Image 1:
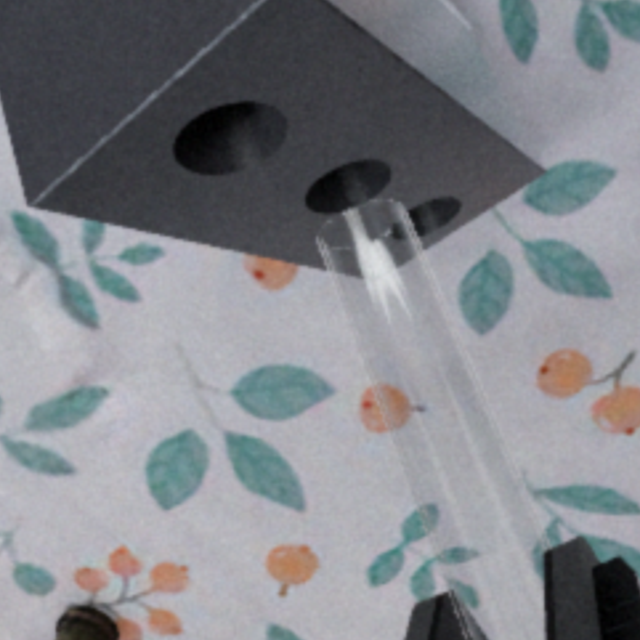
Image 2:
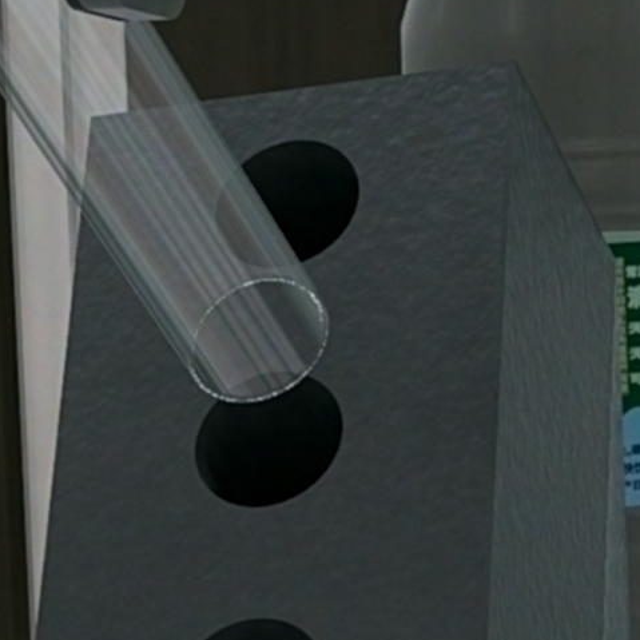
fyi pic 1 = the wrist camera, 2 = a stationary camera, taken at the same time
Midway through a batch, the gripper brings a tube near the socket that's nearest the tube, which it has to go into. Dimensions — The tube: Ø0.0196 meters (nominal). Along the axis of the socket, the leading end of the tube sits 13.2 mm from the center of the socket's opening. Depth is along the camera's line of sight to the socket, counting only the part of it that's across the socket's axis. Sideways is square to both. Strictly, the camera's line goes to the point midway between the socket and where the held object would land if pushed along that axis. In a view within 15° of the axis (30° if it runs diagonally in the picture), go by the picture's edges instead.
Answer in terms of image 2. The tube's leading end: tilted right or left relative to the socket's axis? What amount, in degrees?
0°

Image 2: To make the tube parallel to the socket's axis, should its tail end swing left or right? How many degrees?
0°
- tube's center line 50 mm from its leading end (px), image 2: [120, 124]

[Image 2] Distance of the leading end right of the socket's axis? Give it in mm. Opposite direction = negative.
5.9

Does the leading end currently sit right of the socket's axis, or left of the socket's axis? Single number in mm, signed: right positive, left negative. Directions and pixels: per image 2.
5.9
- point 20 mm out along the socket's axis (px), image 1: [381, 264]
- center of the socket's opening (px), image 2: [268, 438]
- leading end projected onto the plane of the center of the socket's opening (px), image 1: [339, 173]

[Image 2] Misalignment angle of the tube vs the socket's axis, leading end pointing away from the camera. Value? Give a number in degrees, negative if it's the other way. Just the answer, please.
-1

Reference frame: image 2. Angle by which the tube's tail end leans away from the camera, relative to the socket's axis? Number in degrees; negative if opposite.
1
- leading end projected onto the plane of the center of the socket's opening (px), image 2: [290, 390]
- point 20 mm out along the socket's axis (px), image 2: [218, 361]
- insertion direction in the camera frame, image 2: [0.28, 0.53, 0.80]
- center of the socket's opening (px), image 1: [348, 187]
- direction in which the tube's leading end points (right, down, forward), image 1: [-0.37, -0.87, 0.33]

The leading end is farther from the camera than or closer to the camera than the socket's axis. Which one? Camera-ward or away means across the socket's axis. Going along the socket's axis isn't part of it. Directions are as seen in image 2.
farther

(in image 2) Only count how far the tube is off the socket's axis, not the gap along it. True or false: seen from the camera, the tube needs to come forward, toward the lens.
True
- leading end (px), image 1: [361, 225]
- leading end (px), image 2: [258, 339]

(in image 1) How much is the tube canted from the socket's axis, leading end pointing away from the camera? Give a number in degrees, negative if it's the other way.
0
